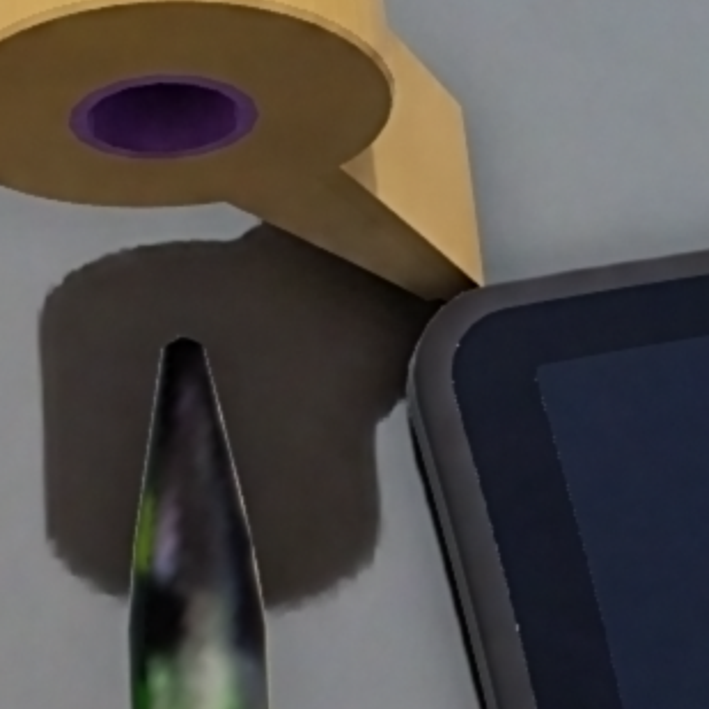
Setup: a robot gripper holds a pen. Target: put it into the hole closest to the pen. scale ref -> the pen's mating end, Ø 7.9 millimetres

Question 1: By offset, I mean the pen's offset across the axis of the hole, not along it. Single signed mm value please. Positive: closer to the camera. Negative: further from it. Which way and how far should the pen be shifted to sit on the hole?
-3
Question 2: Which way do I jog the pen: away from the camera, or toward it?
away
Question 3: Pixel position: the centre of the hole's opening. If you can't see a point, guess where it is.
(163, 119)
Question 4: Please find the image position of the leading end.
(182, 334)
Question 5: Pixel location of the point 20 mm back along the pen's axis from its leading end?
(196, 613)
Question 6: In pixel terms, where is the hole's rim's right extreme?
(242, 116)
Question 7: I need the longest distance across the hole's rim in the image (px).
154 px
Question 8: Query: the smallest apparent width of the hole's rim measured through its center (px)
68 px
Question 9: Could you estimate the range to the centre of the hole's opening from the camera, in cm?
10.3 cm
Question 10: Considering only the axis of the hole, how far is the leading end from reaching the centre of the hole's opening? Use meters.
0.019 m
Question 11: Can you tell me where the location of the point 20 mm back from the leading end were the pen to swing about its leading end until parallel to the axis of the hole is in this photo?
(196, 614)
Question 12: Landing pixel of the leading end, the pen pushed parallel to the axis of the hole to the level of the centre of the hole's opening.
(167, 100)
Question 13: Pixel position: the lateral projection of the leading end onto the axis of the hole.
(177, 347)
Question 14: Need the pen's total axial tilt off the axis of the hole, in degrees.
0.2 degrees
